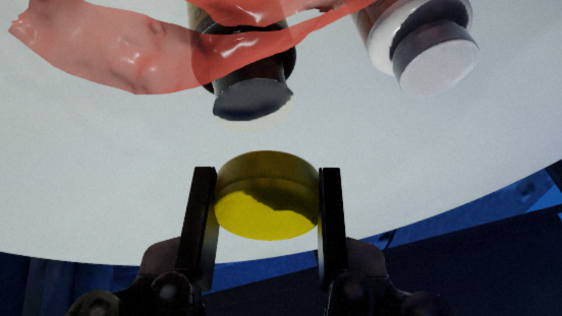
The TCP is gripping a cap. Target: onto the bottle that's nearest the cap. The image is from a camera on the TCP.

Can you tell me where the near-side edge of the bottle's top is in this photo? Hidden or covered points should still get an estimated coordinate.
(248, 79)
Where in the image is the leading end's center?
(268, 182)
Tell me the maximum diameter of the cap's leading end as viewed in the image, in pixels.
104 px
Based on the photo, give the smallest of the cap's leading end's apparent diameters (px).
58 px
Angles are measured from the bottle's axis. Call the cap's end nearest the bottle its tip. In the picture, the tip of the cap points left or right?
right
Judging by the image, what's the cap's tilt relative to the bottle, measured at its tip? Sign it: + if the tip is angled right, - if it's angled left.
12°
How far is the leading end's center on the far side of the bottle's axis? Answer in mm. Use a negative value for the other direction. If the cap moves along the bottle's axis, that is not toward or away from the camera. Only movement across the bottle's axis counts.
+0.2
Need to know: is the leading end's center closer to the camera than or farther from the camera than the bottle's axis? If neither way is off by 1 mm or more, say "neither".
neither
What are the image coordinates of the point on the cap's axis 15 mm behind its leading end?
(267, 217)
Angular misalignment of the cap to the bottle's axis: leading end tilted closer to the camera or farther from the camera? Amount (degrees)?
farther, 7 degrees
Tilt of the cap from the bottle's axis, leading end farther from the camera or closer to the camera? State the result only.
farther
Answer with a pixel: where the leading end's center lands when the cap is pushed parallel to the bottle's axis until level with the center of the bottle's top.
(253, 108)
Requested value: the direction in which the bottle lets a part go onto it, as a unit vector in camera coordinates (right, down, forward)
[-0.20, -0.81, 0.55]
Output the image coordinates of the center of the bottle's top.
(254, 107)
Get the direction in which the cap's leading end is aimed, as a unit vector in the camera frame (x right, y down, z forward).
[0.01, -0.77, 0.64]
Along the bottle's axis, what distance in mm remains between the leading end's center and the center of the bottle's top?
37.1 mm
